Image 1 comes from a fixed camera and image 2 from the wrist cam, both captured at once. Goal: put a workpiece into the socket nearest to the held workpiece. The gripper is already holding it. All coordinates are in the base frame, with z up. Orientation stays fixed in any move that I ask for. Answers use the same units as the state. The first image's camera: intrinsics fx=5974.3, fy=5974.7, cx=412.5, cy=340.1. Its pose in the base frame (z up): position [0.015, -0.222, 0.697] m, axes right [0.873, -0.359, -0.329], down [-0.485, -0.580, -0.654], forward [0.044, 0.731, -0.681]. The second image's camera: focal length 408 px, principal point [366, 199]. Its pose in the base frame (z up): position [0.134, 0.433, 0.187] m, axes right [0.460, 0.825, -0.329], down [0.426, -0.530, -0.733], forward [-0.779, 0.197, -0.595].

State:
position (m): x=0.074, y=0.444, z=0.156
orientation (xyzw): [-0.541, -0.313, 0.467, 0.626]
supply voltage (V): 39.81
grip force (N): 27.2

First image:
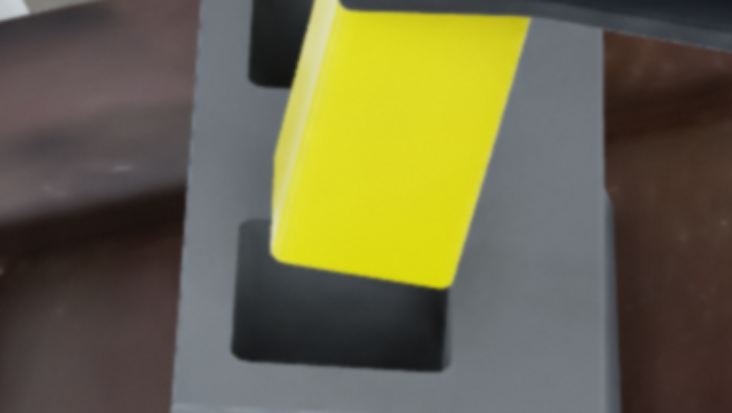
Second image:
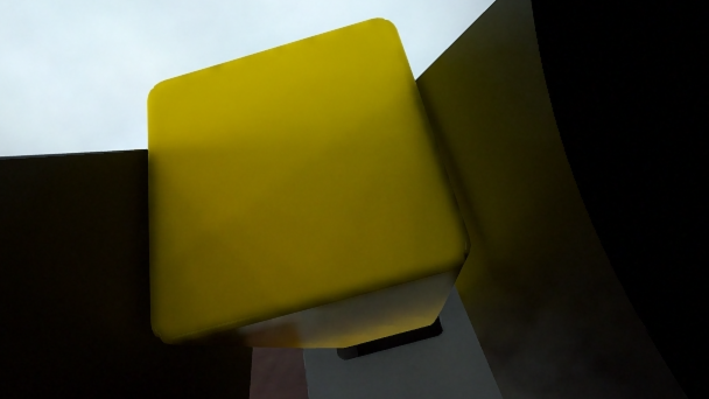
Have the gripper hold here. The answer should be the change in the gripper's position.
x=0.000, y=0.000, z=0.000
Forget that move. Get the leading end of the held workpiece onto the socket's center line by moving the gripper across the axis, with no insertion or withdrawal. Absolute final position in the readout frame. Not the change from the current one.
x=0.072, y=0.444, z=0.157
